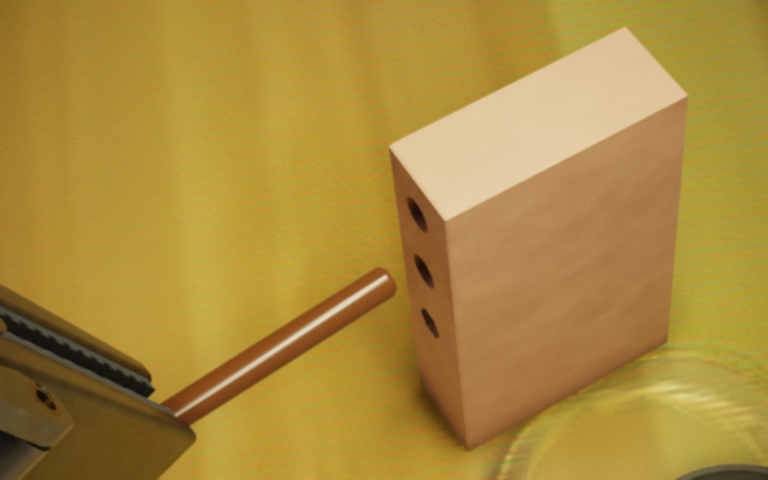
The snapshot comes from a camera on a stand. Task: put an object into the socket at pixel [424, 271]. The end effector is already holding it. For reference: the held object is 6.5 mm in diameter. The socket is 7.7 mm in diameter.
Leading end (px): [389, 279]
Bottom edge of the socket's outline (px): [433, 289]
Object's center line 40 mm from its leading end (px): [213, 390]
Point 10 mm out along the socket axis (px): [379, 294]
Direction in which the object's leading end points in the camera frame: [0.81, -0.51, 0.29]
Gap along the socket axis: 8.4 mm
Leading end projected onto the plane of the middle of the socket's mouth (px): [426, 259]
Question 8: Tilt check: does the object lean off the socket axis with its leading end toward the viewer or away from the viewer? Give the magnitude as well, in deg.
Away, 4°
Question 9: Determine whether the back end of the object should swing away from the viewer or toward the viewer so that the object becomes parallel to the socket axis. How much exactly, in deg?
Away, 4°
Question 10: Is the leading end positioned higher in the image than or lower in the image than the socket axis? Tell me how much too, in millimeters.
Higher, 1.8 mm
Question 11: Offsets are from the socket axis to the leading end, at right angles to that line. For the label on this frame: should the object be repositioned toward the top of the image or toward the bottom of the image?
Bottom
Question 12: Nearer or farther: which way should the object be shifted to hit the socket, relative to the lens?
Farther
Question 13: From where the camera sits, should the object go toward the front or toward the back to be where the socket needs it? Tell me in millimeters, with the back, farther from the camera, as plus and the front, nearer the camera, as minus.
+6.5 mm
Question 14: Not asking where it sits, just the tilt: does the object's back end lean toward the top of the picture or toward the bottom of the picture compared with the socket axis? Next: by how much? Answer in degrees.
Down, 5°
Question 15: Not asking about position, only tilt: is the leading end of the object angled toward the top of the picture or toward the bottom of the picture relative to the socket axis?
Up
